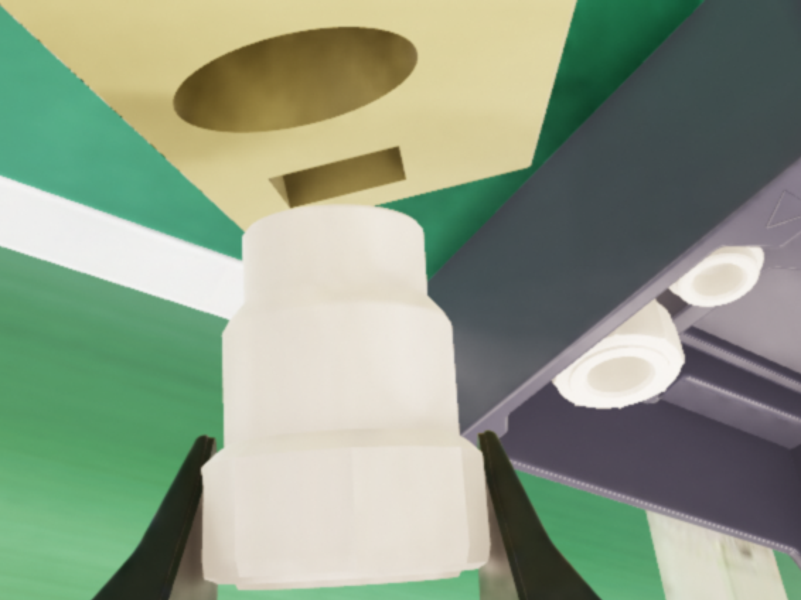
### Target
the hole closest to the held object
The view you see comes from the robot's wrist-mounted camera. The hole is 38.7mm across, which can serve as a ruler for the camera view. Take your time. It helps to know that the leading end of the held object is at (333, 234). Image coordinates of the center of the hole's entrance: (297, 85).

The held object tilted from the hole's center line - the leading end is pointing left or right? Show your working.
Leading end at (333, 234)
50 mm back along its center line: (347, 539)
If it were straight, that would be at (402, 530)
The difference has a component of 55.4 px left
At about 6.31 px/mm, that's 55.4 / 6.31 = 8.8 mm
Its back end leans asin(8.8 / 50) = 10° that way, so its leading end points right
Final answer: right
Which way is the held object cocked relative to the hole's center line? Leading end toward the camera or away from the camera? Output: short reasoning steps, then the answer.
If it were straight, the held object would be seen about 78° from end-on
It's seen about 72° from end-on
Its back end leans 78 - 72 = 6° toward the camera, so its leading end points away from the camera
Final answer: away
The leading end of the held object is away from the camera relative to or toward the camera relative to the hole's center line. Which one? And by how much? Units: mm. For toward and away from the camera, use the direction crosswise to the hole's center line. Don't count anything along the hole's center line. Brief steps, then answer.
Leading end at (333, 234), hole at (297, 85)
Gap along the axis ≈ 21.5 mm
Pushed straight in, it lands at (304, 112)
Its miss has a component of 28.0 px away from the camera
Scale that way ≈ 2.19 px/mm
Offset = 28.0 / 2.19 = 12.8 mm
Final answer: 12.8 mm away
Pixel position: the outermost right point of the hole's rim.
(417, 58)
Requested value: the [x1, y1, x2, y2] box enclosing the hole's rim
[172, 26, 417, 132]
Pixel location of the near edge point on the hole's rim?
(285, 34)
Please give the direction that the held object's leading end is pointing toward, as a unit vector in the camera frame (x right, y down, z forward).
[-0.06, -0.98, 0.21]
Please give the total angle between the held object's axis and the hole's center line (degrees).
12
